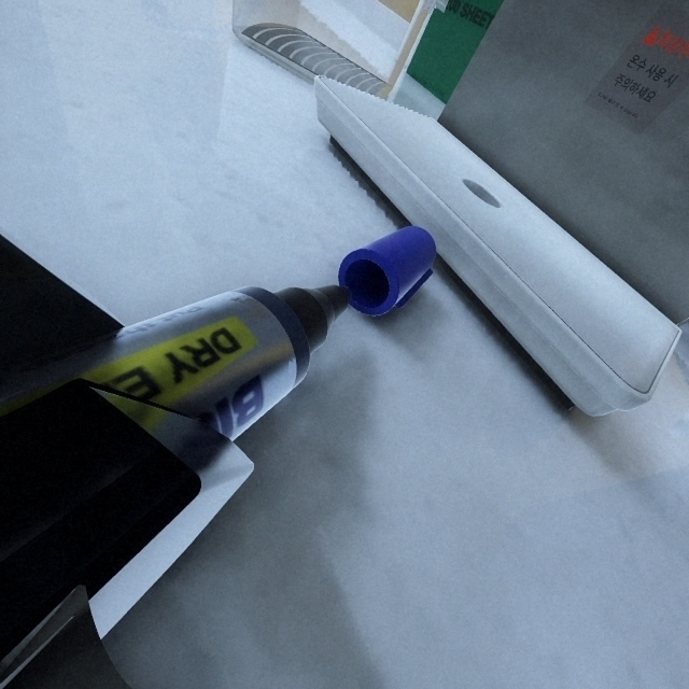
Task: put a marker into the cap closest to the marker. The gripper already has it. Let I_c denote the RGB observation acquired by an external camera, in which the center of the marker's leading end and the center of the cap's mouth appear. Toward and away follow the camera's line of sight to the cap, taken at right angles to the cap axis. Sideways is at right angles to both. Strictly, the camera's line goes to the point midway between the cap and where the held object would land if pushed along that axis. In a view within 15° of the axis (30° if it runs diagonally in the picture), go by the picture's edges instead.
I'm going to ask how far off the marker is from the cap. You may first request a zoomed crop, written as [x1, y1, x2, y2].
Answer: [260, 230, 420, 390]
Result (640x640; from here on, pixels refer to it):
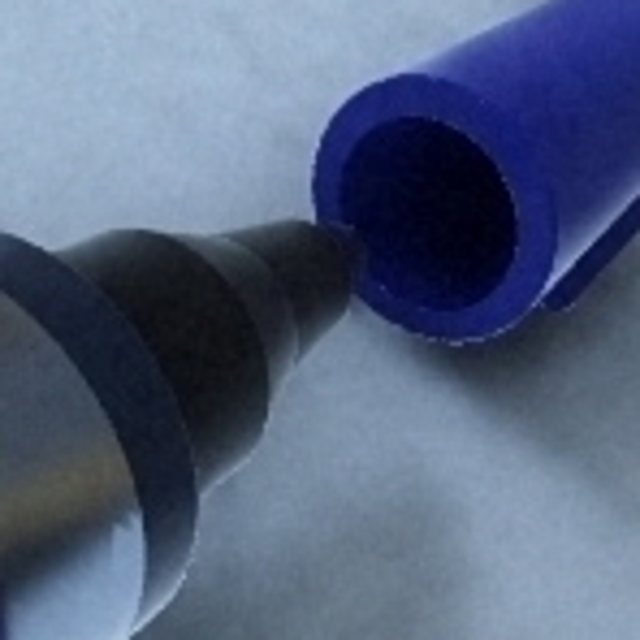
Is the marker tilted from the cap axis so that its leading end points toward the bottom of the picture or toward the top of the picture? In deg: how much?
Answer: down, 3°
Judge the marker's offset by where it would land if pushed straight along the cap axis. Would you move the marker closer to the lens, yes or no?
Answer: No
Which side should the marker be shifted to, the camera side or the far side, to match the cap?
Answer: The far side, 1.3 mm.
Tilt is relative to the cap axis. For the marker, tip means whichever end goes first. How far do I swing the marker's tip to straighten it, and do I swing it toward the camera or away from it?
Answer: 7°, toward the camera
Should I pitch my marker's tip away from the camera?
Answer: No.
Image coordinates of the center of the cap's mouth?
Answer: (424, 217)
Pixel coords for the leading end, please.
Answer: (356, 243)
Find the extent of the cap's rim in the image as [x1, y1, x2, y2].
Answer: [339, 116, 518, 310]
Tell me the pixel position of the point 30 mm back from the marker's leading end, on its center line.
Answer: (25, 435)
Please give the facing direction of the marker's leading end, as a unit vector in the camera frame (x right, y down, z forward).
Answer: [0.47, -0.40, 0.78]
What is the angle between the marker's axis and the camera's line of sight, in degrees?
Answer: 32°
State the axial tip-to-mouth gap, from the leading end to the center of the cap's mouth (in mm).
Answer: 9.1 mm
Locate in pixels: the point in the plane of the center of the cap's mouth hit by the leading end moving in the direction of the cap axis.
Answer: (428, 193)
